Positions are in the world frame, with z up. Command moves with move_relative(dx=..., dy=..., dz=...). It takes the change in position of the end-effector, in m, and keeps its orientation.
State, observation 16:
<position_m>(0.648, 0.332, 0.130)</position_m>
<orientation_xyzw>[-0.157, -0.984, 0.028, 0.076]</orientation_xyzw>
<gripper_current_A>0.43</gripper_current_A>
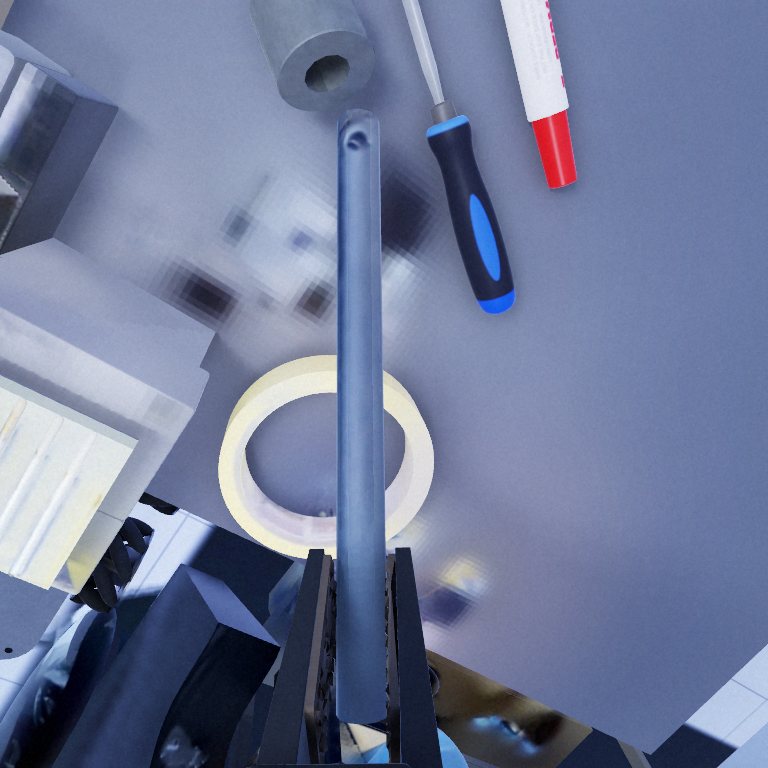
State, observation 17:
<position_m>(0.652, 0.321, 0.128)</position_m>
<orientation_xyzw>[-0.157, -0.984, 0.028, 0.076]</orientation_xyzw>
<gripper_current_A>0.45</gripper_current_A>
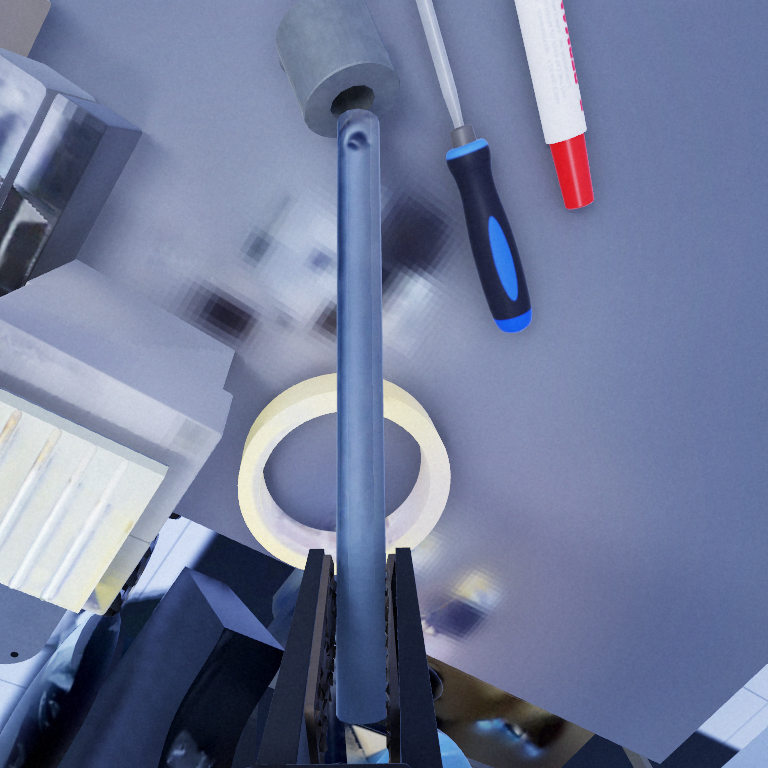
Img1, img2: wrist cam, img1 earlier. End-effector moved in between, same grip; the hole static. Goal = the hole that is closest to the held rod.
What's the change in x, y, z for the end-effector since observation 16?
(0.004, -0.011, -0.002)

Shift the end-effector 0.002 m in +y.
move_relative(dx=0.000, dy=0.002, dz=0.000)
